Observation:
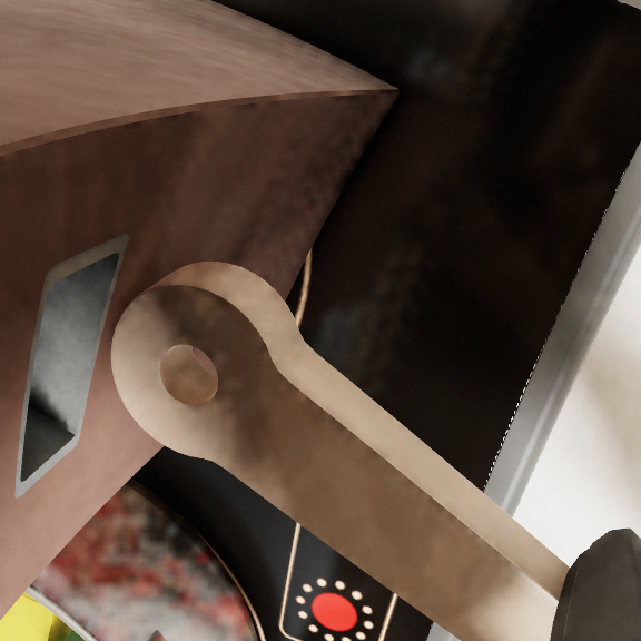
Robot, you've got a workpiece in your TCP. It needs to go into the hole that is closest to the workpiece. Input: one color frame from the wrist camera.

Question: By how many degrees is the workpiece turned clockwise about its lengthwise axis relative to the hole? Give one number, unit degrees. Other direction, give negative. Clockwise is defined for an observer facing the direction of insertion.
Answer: -1.4

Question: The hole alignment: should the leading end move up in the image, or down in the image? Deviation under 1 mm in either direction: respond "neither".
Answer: down

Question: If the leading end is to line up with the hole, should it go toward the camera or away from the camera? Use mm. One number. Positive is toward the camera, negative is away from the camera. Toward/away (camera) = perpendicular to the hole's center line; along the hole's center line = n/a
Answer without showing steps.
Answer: 7

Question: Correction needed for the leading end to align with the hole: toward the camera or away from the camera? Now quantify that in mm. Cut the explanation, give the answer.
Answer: toward, 7 mm

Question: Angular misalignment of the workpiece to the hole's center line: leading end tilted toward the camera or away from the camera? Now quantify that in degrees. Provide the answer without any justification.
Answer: toward, 10.2 degrees

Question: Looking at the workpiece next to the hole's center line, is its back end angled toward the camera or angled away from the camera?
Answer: away
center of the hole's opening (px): (63, 371)
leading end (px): (135, 307)
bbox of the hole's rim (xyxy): [19, 249, 121, 485]
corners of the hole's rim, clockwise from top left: (49, 285), (121, 249), (76, 435), (19, 485)
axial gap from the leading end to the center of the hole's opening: 1 mm
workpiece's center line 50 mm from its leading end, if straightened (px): (486, 518)
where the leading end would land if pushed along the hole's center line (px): (132, 305)
